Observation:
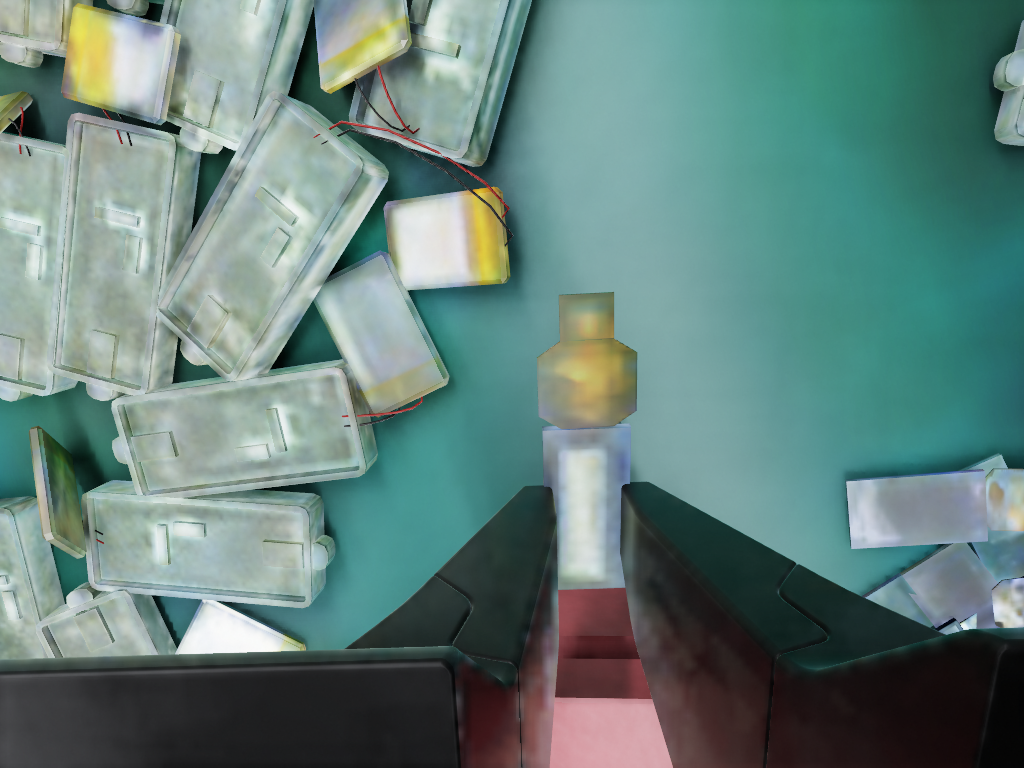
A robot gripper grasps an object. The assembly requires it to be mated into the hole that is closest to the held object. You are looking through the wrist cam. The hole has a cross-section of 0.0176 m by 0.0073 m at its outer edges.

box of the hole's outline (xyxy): [534, 635, 643, 659]
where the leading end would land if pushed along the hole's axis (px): [590, 689]
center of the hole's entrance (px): [588, 647]
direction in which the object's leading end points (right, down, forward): [0.04, 0.94, 0.35]
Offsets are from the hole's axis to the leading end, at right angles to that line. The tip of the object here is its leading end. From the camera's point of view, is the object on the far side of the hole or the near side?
The near side
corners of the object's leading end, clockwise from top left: [545, 584], [626, 581], [627, 587], [546, 590]
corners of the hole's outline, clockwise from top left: [537, 635], [641, 636], [643, 659], [534, 658]
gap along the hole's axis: 0.017 m
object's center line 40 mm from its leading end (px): [584, 323]
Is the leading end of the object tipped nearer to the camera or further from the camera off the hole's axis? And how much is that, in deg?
further, 10°
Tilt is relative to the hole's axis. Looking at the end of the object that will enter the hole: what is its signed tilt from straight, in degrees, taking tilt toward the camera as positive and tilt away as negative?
-10°
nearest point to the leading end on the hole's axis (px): [584, 553]
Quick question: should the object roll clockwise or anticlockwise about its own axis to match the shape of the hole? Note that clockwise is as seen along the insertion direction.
clockwise
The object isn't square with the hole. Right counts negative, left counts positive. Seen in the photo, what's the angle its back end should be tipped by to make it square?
2°
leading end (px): [586, 586]
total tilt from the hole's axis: 10°
